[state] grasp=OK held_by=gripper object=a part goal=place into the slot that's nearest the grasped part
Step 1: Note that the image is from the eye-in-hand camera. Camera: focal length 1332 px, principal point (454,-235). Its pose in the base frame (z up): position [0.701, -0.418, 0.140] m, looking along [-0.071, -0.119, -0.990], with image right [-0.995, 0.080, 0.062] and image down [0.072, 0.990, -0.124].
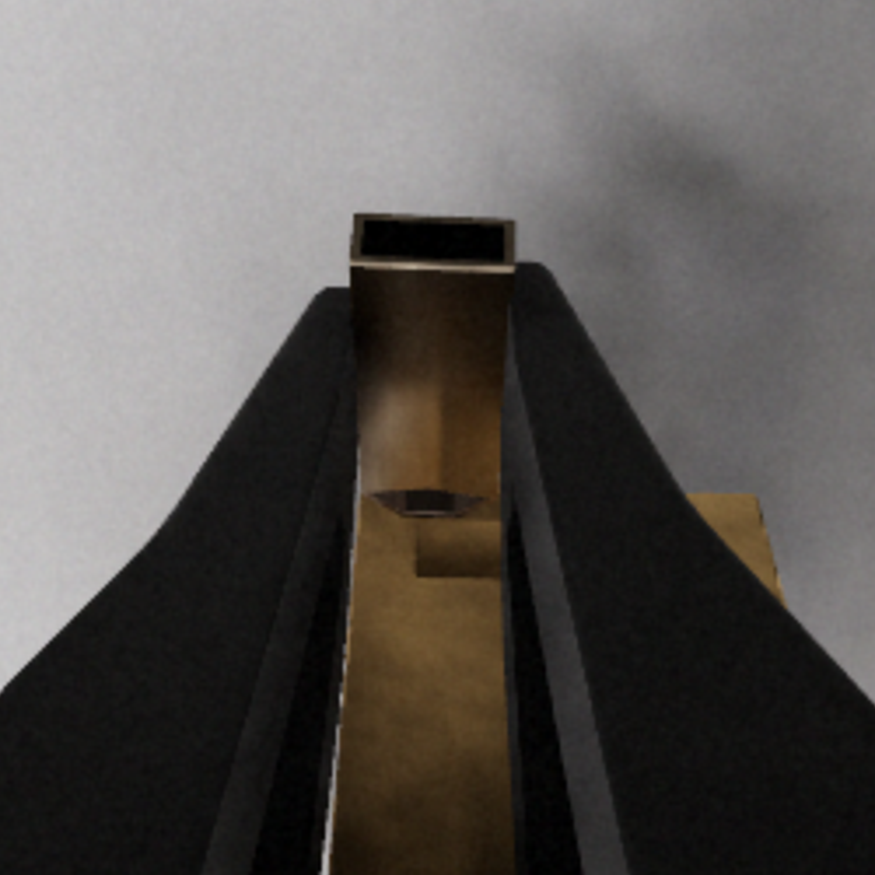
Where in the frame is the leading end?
(430,493)

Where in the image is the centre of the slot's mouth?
(491,549)

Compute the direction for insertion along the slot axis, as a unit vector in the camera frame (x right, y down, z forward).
[-0.03, 0.96, 0.29]

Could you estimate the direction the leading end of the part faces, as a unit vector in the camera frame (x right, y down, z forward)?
[-0.02, 0.81, 0.59]

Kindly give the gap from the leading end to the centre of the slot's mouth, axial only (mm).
2.4 mm

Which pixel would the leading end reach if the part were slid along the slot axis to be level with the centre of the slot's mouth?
(429,515)

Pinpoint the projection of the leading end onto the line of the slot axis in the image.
(492,526)

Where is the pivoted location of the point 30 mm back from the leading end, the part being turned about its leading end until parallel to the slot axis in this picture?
(437,199)

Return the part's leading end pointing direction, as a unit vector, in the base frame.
[0.03, 0.73, -0.69]

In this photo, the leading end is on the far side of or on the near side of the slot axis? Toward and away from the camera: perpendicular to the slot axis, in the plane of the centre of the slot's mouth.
Far side

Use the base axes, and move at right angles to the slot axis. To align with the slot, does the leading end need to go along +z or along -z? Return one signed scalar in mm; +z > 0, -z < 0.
3.4

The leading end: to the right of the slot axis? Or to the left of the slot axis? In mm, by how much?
Left, 5.6 mm

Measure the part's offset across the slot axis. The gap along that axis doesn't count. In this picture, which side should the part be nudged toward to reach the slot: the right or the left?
It should be nudged toward the right.

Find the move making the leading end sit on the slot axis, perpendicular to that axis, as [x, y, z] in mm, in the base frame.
[-5.1, 1.9, 3.4]

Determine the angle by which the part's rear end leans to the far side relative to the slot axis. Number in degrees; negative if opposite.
-19
